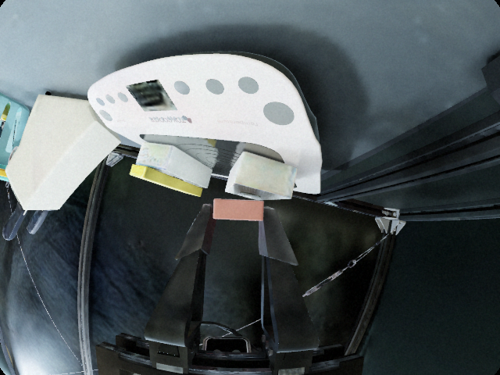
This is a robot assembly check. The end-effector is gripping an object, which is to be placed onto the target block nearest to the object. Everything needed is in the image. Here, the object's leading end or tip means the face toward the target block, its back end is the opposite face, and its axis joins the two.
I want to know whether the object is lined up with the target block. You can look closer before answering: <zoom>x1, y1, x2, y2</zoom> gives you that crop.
<zoom>170, 100, 320, 250</zoom>
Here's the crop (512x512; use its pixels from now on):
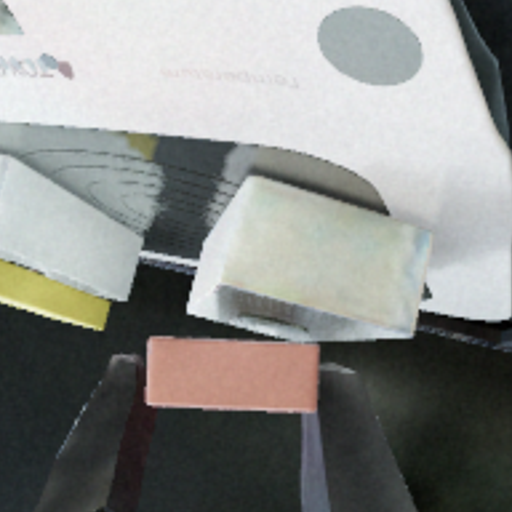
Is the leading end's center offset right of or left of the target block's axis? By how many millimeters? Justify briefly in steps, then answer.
Leading end at (234, 338), target block at (275, 326)
Gap along the axis ≈ 6.0 mm
Pushed straight on, it lands at (242, 308)
Its miss has a component of 36.3 px left
Scale that way ≈ 4.8 px/mm
Offset = 36.3 / 4.8 = 7.6 mm
Final answer: left, 7.6 mm
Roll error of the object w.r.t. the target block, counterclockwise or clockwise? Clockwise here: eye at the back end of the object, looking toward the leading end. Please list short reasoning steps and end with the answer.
Across its leading end, its midline runs from (170, 335) to (298, 341)
Matched to the target block, that would run from (170, 335) to (296, 341)
So it's rolled about 9° counterclockwise
Final answer: counterclockwise
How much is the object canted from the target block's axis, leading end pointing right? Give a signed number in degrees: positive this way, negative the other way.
-12
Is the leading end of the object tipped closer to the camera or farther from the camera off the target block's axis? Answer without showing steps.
closer
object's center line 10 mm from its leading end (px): (232, 389)
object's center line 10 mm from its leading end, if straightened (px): (222, 388)
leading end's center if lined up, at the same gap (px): (268, 352)
